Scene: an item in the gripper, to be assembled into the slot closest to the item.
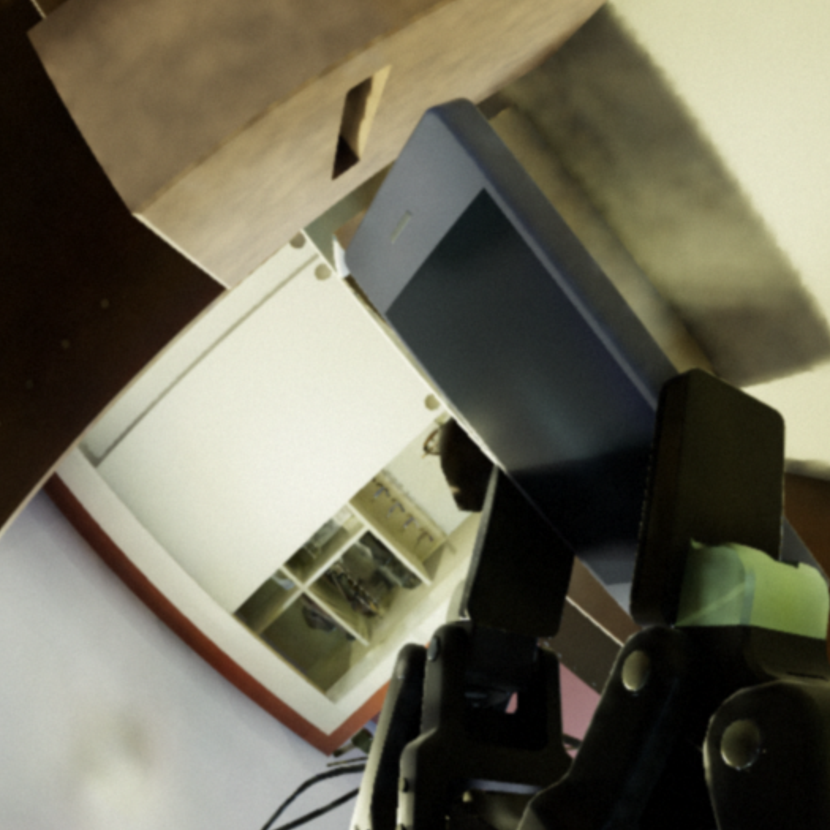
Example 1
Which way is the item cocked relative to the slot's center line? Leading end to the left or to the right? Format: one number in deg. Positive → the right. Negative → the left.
1

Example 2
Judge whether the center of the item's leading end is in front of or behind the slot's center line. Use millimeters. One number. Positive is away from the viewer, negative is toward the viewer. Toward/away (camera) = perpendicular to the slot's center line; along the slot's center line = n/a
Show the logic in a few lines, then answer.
Leading end at (389, 183), slot at (354, 133)
Gap along the axis ≈ 12.3 mm
Pushed straight in, it lands at (351, 132)
Its miss has a component of 2.7 px toward the viewer
Scale that way ≈ 1.15 px/mm
Offset = 2.7 / 1.15 = 2.3 mm
Final answer: -2.3

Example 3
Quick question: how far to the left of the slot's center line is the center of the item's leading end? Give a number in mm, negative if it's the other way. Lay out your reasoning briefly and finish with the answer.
Leading end at (389, 183), slot at (354, 133)
Gap along the axis ≈ 12.3 mm
Pushed straight in, it lands at (351, 132)
Its miss has a component of 1.9 px to the left
Scale that way ≈ 5.36 px/mm
Offset = 1.9 / 5.36 = 0.4 mm
Final answer: 0.4

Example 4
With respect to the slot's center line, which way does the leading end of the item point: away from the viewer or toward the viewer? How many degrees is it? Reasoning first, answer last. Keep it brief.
If it were straight, the item would be seen about 83° from end-on
It's seen about 73° from end-on
Its rear end leans 83 - 73 = 10° toward the viewer, so its leading end points away from the viewer
Final answer: away, 10°

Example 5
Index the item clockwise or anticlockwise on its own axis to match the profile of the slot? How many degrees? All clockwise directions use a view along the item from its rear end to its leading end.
anticlockwise, 22°

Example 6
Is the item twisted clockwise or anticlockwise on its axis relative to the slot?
clockwise
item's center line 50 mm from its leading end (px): (553, 397)
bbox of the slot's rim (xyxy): [331, 62, 392, 182]
